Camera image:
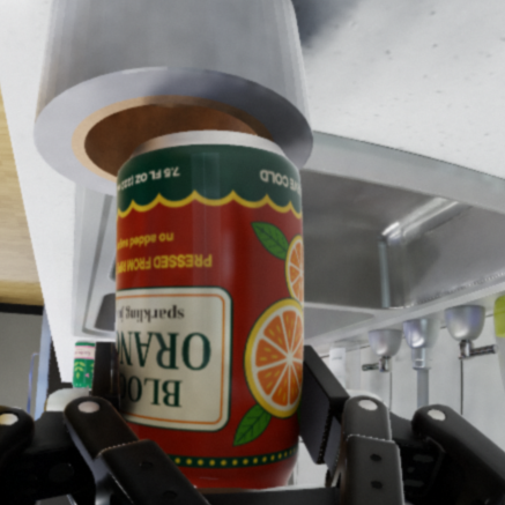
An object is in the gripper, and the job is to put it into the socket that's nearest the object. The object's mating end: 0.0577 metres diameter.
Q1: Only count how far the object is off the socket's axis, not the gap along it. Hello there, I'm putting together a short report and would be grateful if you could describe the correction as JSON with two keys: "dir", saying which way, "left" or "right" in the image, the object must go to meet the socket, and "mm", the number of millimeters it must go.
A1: {"dir": "left", "mm": 11.6}
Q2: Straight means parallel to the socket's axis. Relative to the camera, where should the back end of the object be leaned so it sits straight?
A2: Toward the camera
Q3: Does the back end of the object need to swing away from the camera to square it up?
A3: No
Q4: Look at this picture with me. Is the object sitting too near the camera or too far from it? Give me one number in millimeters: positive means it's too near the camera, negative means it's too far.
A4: +17.1 mm
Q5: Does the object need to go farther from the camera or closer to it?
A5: Farther from the camera, by 17.1 mm.
